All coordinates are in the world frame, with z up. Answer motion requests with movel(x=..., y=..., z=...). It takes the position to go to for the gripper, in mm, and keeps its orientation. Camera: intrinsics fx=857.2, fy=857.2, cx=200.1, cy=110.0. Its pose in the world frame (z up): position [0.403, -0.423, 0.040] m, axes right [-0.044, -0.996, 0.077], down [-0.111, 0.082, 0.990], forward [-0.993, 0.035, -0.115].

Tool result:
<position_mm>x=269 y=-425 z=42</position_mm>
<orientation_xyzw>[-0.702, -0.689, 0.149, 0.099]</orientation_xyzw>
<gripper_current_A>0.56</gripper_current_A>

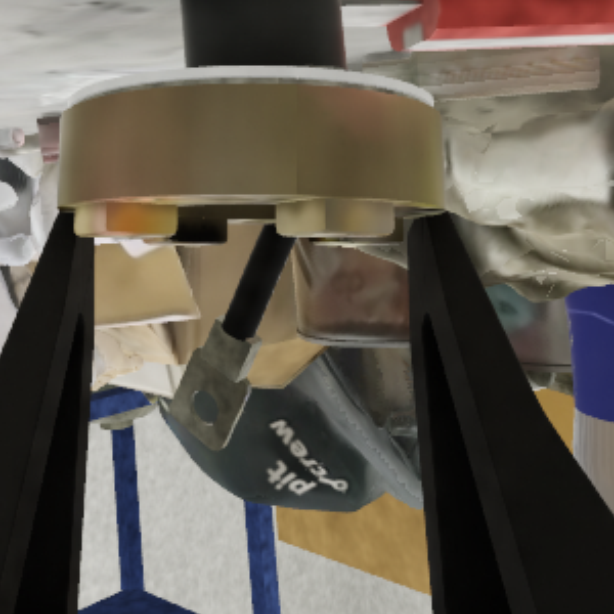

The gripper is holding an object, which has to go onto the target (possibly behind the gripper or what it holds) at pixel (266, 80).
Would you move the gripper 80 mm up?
movel(x=269, y=-425, z=122)

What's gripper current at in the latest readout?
0.56 A
